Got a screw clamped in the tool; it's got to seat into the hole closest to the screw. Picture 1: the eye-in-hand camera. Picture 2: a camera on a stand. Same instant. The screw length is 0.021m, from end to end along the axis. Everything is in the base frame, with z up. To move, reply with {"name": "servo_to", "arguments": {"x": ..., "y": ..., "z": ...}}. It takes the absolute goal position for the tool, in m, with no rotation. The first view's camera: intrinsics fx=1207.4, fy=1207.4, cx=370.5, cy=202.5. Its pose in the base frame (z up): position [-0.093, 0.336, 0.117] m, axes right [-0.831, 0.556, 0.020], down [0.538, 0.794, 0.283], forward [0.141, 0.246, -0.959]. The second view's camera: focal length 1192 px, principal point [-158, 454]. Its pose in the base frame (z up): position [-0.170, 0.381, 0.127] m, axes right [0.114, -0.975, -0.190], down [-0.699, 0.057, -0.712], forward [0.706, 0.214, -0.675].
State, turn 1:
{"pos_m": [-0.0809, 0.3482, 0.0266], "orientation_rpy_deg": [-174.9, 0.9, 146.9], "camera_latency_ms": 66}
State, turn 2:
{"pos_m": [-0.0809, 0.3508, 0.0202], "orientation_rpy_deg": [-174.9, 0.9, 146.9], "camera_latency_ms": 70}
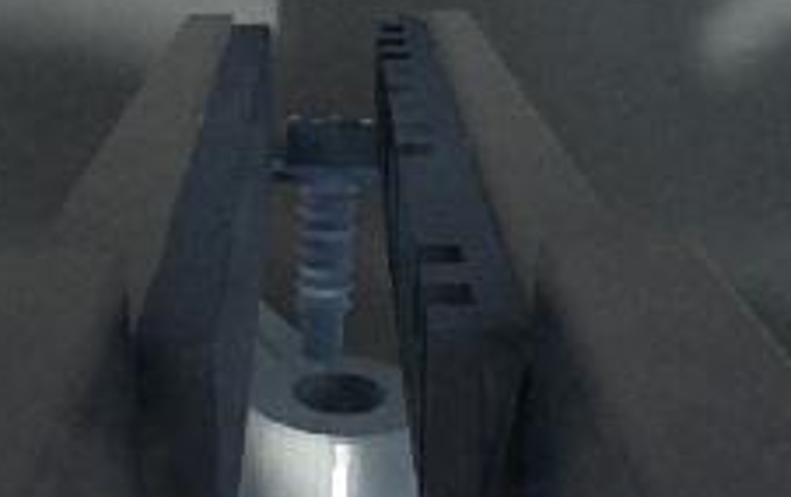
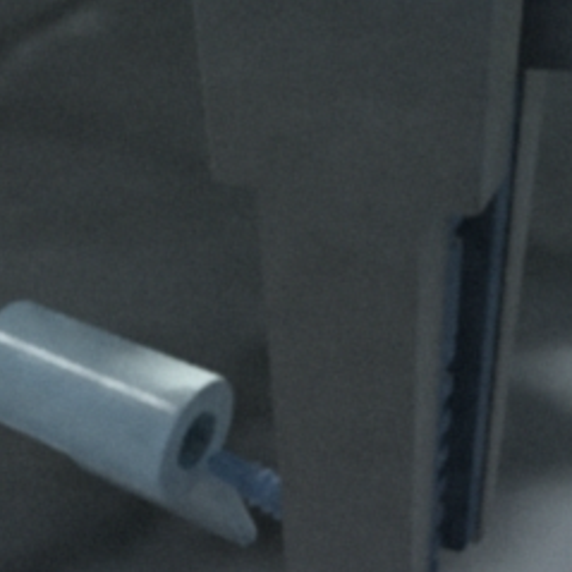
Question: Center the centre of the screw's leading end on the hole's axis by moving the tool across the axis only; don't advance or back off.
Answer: {"name": "servo_to", "arguments": {"x": -0.0822, "y": 0.3518, "z": 0.0240}}

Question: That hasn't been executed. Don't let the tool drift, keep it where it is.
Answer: {"name": "servo_to", "arguments": {"x": -0.0809, "y": 0.3508, "z": 0.0202}}

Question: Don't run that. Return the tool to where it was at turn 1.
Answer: {"name": "servo_to", "arguments": {"x": -0.0809, "y": 0.3482, "z": 0.0266}}

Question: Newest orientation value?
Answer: [-174.9, 0.9, 146.9]
